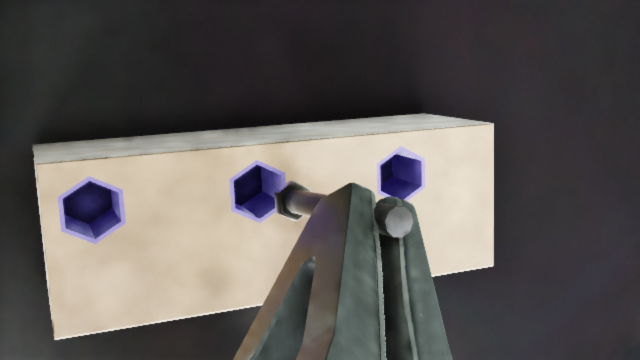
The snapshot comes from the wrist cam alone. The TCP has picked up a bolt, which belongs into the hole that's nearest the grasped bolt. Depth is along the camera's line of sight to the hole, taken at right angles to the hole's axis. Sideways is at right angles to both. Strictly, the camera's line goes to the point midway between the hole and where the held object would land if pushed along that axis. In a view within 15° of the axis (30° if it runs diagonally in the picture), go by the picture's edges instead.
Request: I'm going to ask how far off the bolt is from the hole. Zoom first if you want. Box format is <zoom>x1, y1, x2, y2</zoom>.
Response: <zoom>220, 80, 420, 280</zoom>
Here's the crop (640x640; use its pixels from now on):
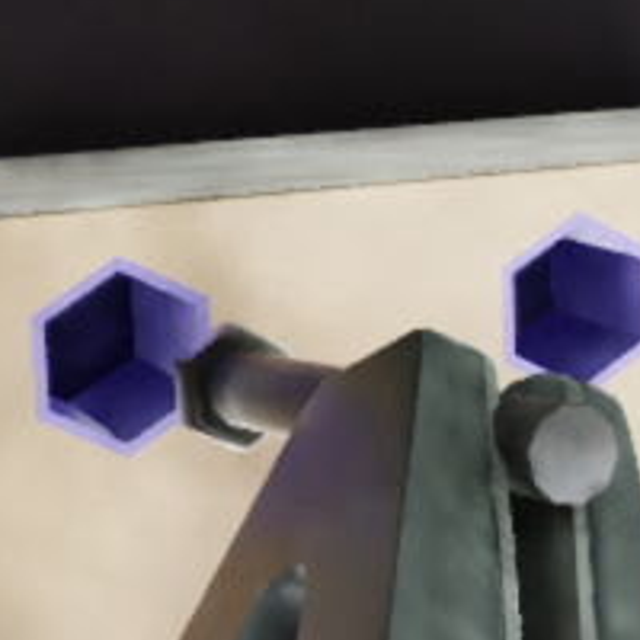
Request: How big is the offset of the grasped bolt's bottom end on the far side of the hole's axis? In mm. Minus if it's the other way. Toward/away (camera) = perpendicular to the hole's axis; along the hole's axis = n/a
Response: 6.8
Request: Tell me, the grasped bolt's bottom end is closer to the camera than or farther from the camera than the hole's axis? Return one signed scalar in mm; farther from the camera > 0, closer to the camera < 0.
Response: 6.8
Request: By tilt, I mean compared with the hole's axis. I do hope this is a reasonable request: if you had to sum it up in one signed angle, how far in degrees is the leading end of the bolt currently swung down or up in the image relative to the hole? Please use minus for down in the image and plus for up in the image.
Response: -6°
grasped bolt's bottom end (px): (224, 384)
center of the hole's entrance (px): (123, 357)
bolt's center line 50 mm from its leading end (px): (547, 448)
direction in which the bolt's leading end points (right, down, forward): [-0.39, -0.04, 0.92]
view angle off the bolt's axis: 21 degrees
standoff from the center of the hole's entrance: 3.2 mm
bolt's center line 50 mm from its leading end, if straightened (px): (529, 546)
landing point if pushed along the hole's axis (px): (210, 377)
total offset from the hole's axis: 7.0 mm
